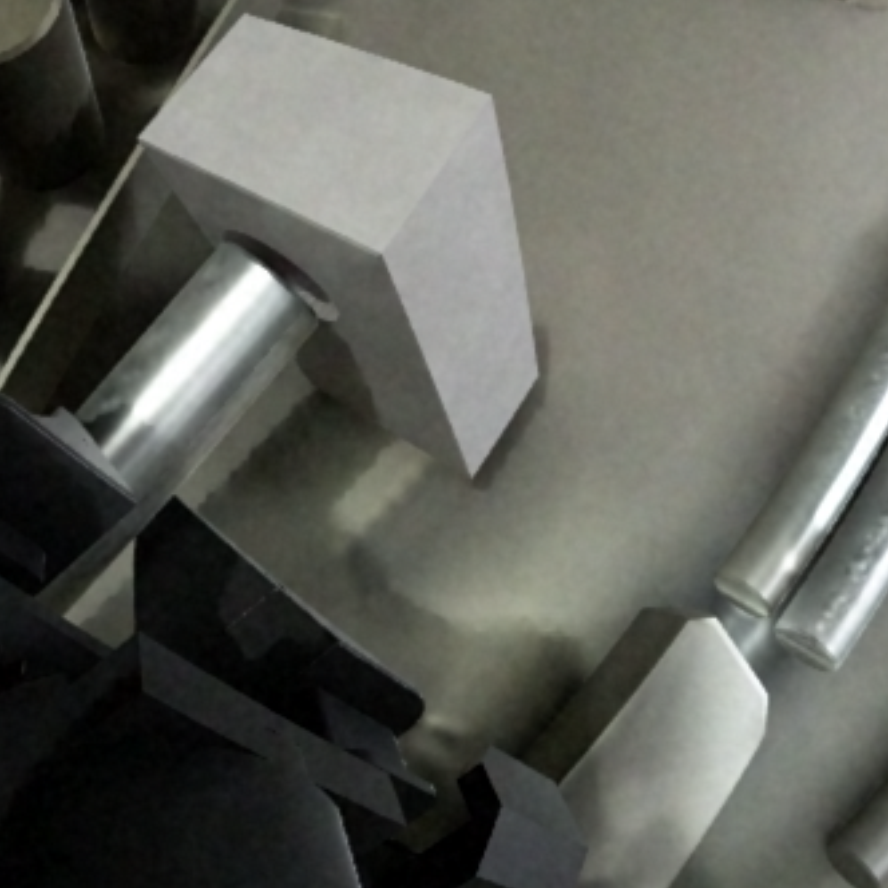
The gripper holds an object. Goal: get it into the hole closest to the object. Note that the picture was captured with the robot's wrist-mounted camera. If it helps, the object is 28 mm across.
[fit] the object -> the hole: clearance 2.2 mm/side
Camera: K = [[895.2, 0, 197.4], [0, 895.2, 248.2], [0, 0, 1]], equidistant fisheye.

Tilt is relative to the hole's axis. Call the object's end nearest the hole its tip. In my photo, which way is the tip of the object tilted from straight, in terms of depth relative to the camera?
Toward the camera
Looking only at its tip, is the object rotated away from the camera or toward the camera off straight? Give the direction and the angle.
Toward the camera, 8°
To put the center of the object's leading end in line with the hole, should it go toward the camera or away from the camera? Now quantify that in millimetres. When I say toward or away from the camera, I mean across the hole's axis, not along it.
Unclear from this view: somewhere between 3.0 mm toward and 8.0 mm away. A closer look or another angle would help.
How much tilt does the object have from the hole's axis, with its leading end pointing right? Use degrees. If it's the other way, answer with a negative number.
3
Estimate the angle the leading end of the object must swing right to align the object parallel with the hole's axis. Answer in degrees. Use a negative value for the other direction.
-3
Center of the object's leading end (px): (273, 280)
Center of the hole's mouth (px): (279, 276)
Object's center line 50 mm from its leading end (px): (127, 450)
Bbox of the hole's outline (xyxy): [222, 229, 338, 320]
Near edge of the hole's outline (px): (291, 261)
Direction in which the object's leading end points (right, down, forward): [0.65, -0.76, 0.08]
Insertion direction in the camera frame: [0.61, -0.77, 0.21]
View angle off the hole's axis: 76°
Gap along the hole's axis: 2.4 mm
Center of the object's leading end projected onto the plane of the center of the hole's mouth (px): (279, 271)
